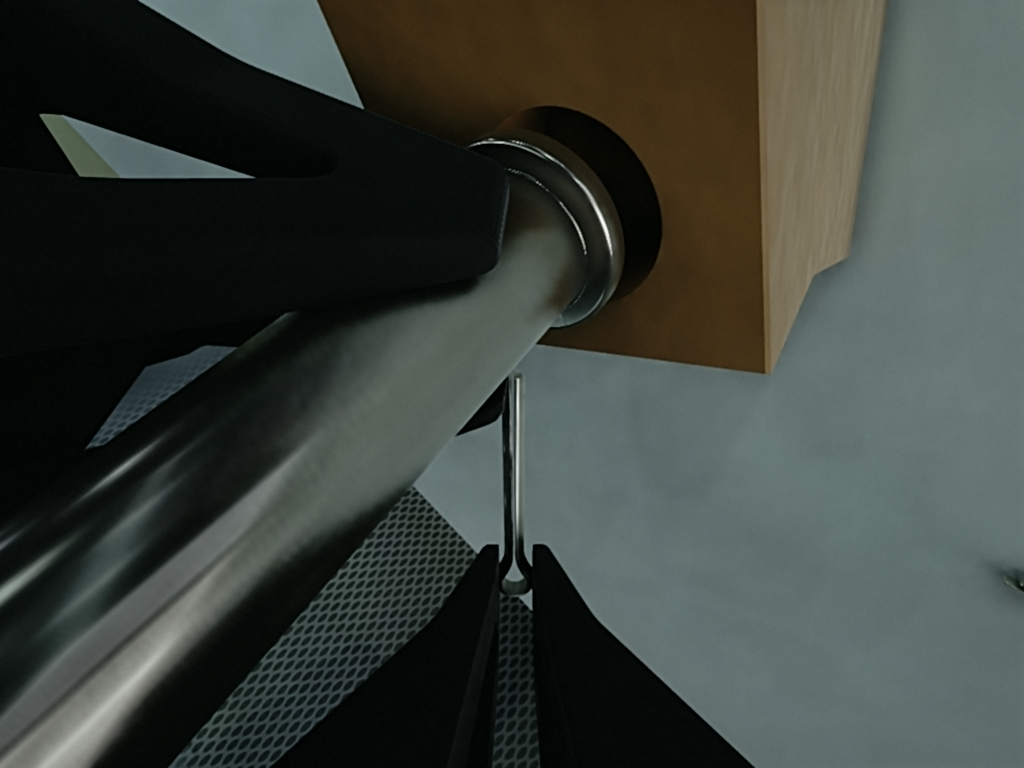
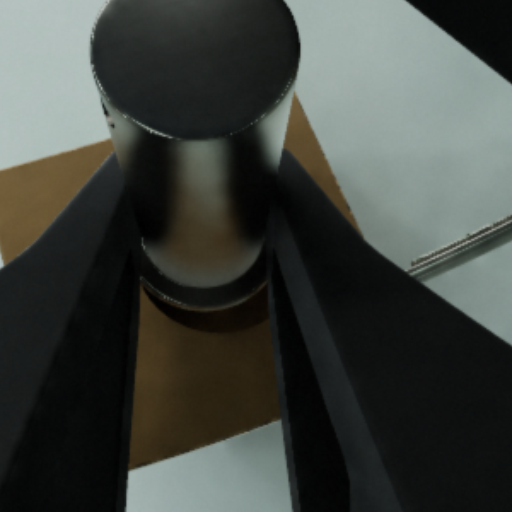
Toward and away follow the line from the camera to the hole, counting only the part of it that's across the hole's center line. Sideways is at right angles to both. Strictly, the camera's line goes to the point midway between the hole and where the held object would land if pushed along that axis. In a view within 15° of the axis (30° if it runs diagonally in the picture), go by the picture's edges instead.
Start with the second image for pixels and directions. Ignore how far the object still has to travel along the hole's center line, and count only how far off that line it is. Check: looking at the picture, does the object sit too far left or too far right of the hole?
Too far left
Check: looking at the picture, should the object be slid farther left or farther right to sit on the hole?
Farther right
